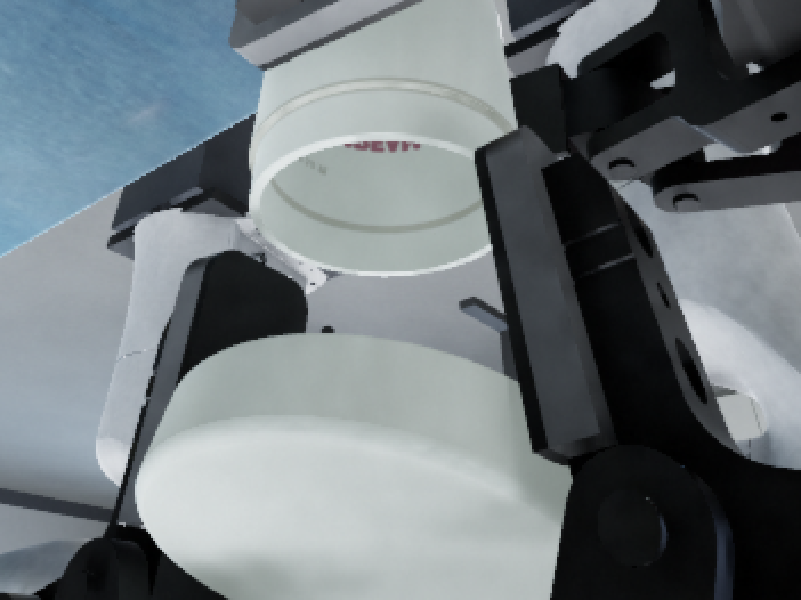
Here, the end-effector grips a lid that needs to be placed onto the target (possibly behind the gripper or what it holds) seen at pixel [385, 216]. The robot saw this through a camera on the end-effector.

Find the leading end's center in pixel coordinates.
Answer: [381, 469]

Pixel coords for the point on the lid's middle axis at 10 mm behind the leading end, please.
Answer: [365, 561]

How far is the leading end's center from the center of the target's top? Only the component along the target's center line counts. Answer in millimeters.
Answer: 39.8 mm

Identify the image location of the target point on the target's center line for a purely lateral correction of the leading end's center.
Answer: [381, 484]

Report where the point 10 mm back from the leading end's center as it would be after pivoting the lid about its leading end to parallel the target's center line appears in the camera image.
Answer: [380, 568]

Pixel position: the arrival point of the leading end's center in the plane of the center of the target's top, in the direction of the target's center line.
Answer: [386, 190]

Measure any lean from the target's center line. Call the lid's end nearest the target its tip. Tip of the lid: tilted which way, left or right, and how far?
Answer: 9.4° to the right

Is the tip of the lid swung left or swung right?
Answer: It's swung right.

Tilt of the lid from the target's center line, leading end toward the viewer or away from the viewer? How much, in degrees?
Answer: 13.0° away

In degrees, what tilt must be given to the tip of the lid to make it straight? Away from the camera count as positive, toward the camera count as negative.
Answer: -13.0°

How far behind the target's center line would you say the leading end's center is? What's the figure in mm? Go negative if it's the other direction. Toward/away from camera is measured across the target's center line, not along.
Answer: -8.1

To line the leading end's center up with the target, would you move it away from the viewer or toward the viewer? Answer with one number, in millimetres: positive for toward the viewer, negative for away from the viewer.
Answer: -8.1
